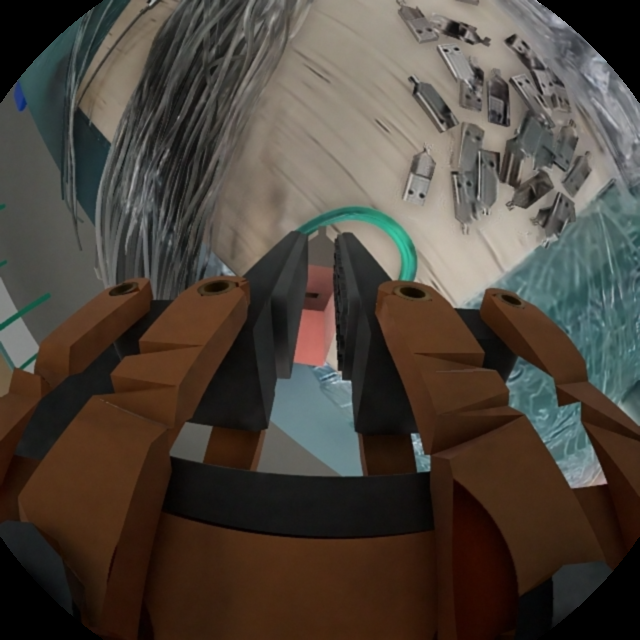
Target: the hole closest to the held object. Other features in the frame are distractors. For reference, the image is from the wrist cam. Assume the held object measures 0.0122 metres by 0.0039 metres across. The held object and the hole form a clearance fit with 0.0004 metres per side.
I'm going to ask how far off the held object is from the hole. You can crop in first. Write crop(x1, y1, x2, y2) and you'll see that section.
crop(260, 190, 390, 320)
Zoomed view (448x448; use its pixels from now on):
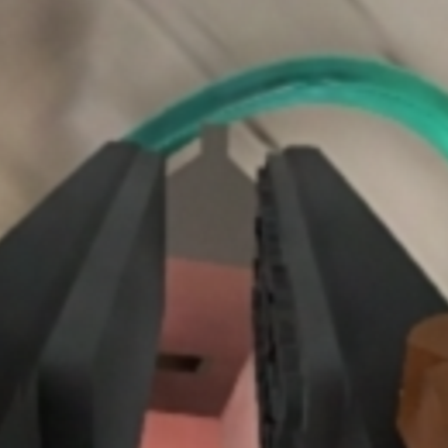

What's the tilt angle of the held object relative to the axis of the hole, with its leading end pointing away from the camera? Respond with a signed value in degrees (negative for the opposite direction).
16

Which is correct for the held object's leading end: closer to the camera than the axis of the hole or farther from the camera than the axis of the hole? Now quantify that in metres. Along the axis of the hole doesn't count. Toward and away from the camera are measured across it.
0.0006 m farther

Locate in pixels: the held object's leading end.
[208, 270]

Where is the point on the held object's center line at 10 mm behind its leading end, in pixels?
[210, 199]

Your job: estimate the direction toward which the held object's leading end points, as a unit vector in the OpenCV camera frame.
[-0.02, 0.70, 0.71]

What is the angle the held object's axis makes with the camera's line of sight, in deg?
56

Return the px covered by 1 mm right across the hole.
8.0

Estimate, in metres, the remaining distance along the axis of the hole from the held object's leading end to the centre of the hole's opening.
0.0115 m

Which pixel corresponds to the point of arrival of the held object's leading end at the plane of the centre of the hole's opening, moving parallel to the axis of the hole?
[208, 357]

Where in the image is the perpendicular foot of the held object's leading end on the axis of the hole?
[147, 272]

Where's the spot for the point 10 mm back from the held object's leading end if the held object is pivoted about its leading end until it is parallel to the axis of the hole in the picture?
[209, 190]
